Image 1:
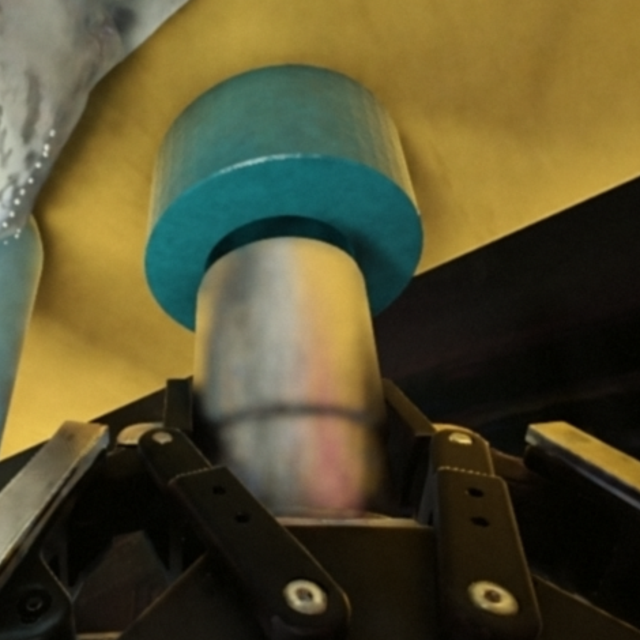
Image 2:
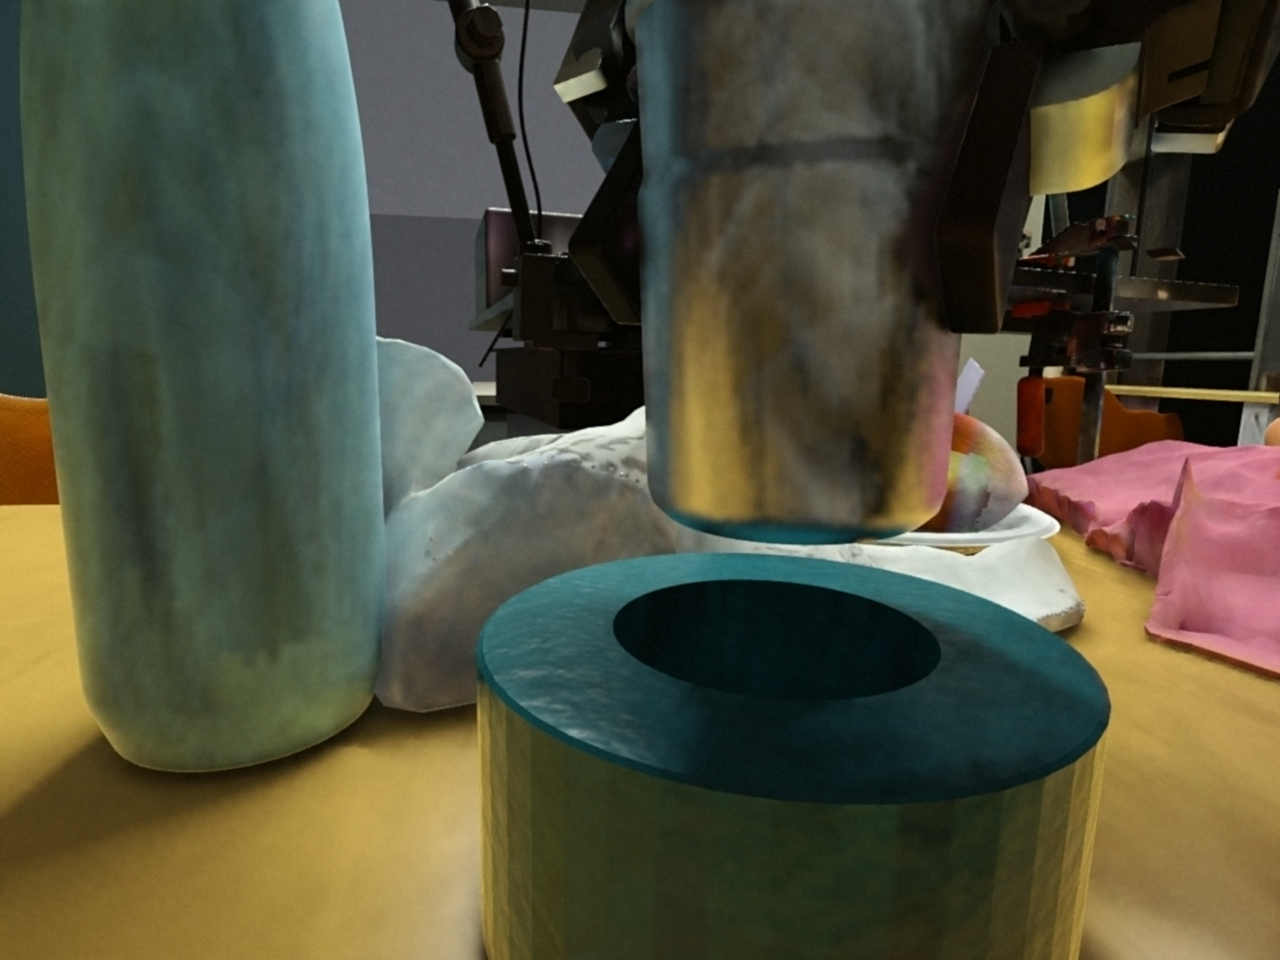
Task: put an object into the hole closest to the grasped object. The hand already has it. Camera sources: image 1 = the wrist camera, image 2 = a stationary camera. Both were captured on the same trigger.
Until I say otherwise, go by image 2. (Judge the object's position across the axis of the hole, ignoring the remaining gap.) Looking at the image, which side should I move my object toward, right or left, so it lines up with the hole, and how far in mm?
Left, 2.4 mm

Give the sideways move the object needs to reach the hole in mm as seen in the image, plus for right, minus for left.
-2.4 mm

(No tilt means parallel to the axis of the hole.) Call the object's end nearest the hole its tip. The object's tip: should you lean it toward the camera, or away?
toward

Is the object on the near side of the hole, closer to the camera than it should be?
No

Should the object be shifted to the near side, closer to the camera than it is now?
Yes

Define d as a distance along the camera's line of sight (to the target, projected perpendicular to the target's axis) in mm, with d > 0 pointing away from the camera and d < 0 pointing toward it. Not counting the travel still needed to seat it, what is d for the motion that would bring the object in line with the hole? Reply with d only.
-13.8
